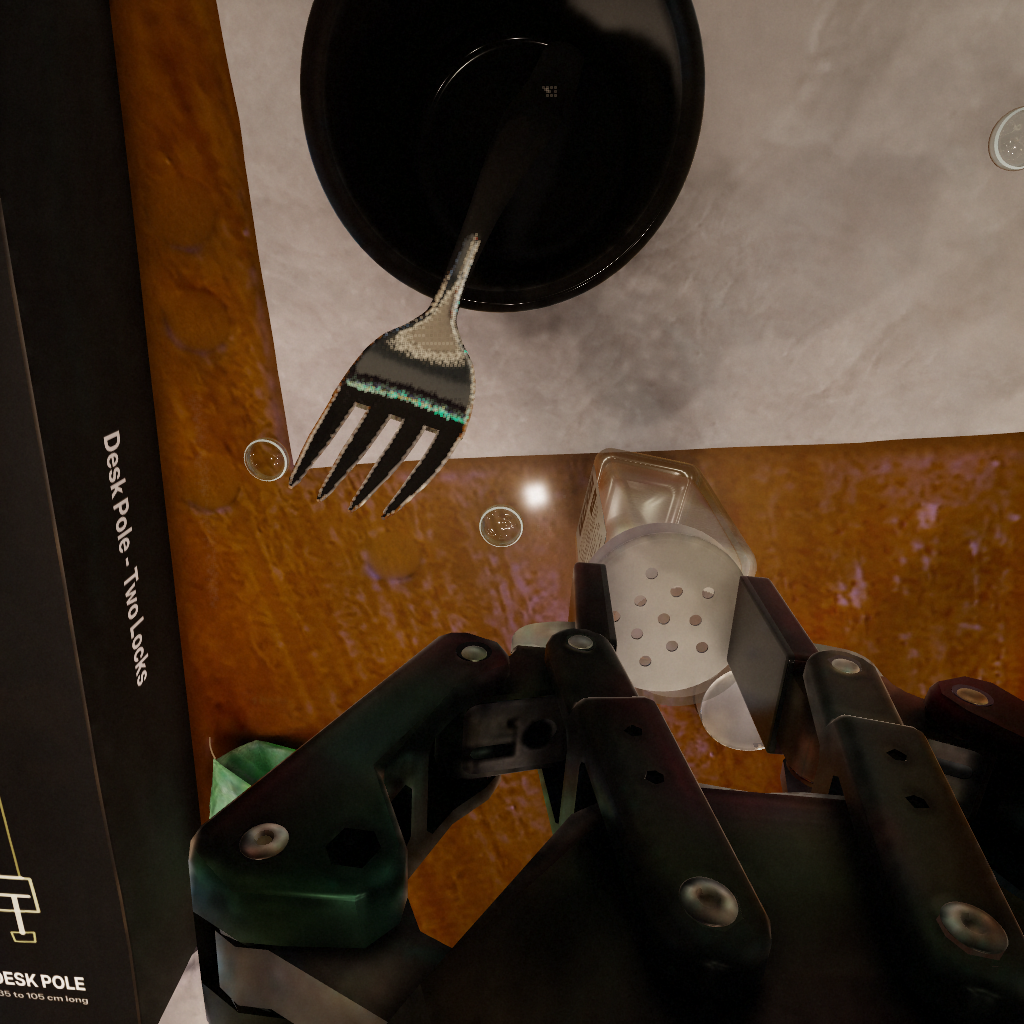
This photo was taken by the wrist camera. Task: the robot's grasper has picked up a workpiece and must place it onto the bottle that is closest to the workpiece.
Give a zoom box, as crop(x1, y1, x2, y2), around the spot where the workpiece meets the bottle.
crop(420, 380, 860, 820)
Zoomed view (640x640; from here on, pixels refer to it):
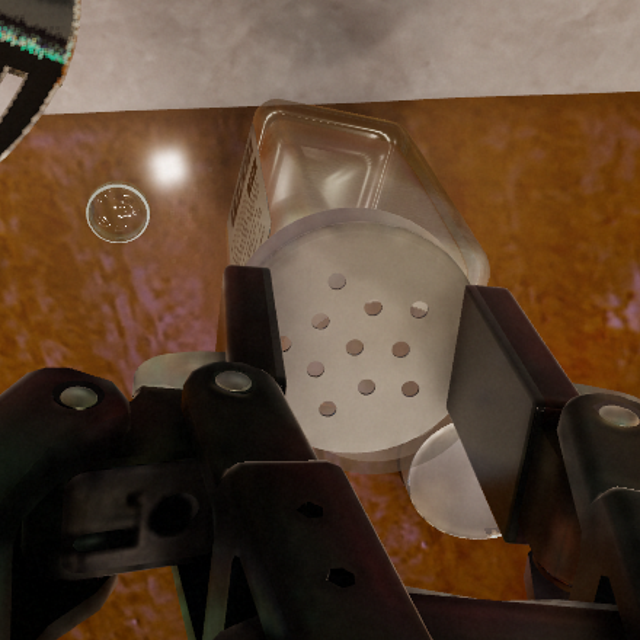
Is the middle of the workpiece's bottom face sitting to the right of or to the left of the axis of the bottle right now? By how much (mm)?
Left, 2 mm
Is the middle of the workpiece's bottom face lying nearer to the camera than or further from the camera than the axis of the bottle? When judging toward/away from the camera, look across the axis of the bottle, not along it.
Nearer
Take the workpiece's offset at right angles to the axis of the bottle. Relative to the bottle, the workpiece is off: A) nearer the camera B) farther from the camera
A
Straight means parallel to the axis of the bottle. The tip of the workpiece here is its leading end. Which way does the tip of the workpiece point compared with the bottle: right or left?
Left
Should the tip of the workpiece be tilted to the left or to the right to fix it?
The tip should be tilted to the right.
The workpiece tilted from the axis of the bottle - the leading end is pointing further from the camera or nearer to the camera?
Further
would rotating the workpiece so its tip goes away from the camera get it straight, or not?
no
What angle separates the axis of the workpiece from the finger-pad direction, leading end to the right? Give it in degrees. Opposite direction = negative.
0
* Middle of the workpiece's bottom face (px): (348, 321)
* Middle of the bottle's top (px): (376, 384)
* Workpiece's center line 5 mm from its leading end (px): (352, 333)
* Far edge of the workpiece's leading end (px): (379, 425)
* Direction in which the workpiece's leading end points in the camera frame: [0.05, -0.27, 0.96]
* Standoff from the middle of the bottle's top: 3 mm
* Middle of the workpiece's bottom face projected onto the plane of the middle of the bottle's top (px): (345, 313)
